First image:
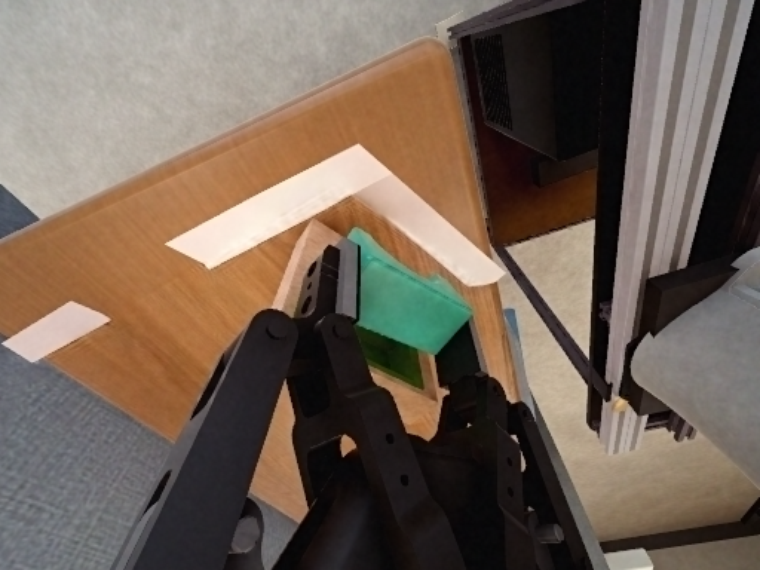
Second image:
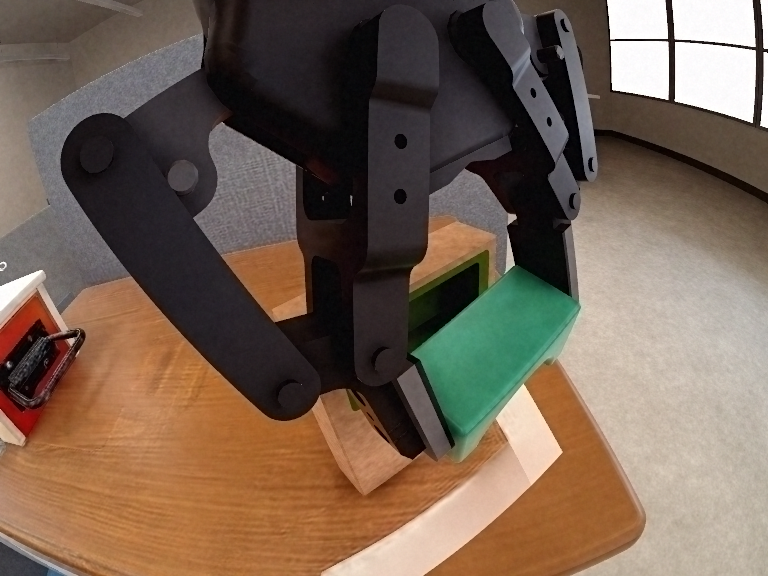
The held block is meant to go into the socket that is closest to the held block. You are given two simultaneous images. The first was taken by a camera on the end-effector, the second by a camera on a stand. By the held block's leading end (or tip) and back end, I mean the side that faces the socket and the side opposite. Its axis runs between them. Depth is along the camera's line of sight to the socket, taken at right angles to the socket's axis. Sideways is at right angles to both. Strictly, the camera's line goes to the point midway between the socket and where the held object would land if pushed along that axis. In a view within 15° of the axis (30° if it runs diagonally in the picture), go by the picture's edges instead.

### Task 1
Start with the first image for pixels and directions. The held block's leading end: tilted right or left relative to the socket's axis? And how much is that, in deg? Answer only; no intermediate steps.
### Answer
6° right

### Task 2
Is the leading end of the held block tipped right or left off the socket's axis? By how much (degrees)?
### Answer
6° right

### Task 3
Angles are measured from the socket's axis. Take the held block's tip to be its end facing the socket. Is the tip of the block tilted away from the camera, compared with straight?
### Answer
No

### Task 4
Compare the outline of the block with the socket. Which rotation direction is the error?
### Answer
Counterclockwise

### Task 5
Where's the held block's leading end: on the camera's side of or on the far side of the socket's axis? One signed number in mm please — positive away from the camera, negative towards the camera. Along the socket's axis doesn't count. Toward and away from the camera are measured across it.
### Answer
-4.2

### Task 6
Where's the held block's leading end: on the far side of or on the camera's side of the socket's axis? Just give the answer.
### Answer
Camera's side
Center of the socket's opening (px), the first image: (364, 333)
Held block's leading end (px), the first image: (378, 318)
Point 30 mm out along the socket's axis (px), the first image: (402, 294)
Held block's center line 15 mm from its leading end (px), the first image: (397, 293)
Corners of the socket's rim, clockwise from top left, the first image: (315, 286), (407, 336), (414, 381), (305, 329)
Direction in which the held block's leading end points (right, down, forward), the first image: [-0.57, 0.76, 0.30]
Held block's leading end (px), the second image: (459, 336)
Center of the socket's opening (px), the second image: (425, 328)
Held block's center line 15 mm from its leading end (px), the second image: (492, 361)
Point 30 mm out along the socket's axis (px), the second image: (487, 368)
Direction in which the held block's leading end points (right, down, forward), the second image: [-0.64, -0.50, 0.59]
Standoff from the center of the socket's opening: 14.8 mm
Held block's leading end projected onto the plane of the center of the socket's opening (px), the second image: (429, 318)
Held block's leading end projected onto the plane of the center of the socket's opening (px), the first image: (360, 336)
